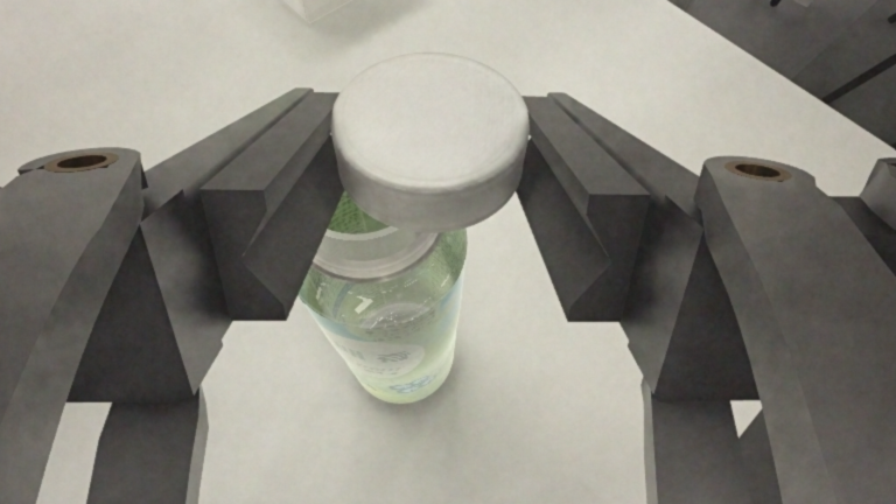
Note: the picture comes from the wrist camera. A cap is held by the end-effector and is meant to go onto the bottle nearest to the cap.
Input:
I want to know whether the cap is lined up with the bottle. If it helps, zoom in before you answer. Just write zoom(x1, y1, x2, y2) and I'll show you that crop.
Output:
zoom(240, 0, 720, 480)
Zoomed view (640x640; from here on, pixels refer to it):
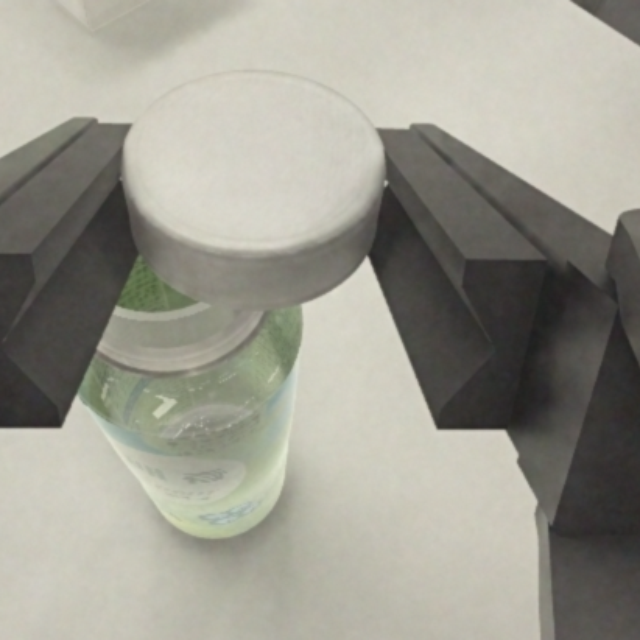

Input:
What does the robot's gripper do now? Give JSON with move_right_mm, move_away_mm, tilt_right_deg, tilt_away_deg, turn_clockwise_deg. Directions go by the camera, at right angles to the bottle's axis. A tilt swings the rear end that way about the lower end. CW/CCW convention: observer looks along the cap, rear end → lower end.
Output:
{"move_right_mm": -16.5, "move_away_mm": 2.8, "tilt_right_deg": -1, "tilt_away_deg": -6, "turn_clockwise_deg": 0}

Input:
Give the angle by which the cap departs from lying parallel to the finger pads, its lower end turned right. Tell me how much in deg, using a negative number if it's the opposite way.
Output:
0.0
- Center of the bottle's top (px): (159, 232)
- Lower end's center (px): (254, 209)
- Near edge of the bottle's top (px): (167, 321)
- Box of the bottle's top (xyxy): [58, 155, 258, 321]
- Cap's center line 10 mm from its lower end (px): (254, 164)
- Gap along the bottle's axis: 8 mm
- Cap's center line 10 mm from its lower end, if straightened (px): (254, 170)
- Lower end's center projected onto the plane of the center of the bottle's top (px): (254, 235)
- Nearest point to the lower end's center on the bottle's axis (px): (153, 206)
